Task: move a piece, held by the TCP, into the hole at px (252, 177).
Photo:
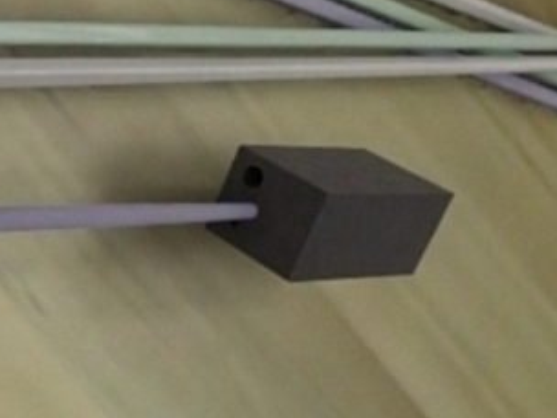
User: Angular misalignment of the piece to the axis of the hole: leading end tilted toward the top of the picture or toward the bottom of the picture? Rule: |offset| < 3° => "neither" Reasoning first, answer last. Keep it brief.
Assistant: Leading end at (252, 210)
50 mm back along its center line: (104, 215)
If it were straight, that would be at (113, 212)
The difference has a component of 3.2 px toward the bottom of the picture
At about 4.22 px/mm, that's 3.2 / 4.22 = 0.8 mm
Its rear end leans asin(0.8 / 50) = 1° that way, so its leading end points toward the top of the picture
Answer: neither
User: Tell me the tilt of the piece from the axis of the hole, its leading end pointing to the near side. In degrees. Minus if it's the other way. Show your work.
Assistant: Leading end at (252, 210)
50 mm back along its center line: (104, 215)
If it were straight, that would be at (113, 212)
The difference has a component of 9.8 px to the far side
At about 3.2 px/mm, that's 9.8 / 3.2 = 3.1 mm
Its rear end leans asin(3.1 / 50) = 4° that way, so its leading end points to the near side
Answer: 4
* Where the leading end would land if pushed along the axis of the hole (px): (253, 210)
